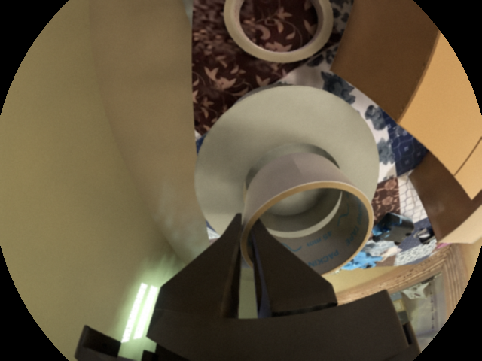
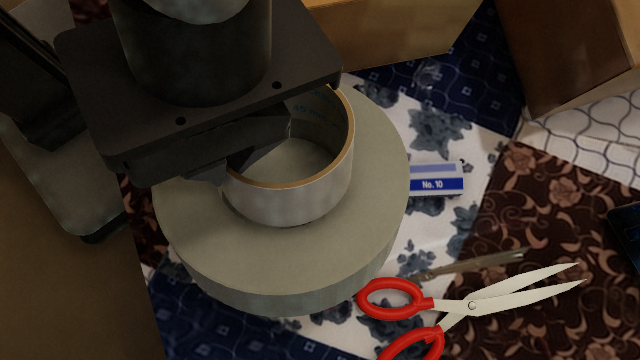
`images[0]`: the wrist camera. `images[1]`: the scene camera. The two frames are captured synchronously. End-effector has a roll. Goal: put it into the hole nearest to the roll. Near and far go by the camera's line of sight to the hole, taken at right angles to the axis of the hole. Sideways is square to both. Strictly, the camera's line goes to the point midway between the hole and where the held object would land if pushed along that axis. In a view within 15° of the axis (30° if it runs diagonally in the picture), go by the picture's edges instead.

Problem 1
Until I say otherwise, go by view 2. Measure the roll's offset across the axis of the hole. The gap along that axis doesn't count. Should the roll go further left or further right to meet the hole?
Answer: left
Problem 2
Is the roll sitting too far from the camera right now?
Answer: No
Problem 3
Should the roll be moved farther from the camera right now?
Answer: Yes
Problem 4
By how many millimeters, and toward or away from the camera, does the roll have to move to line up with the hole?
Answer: 3.3 mm away from the camera.
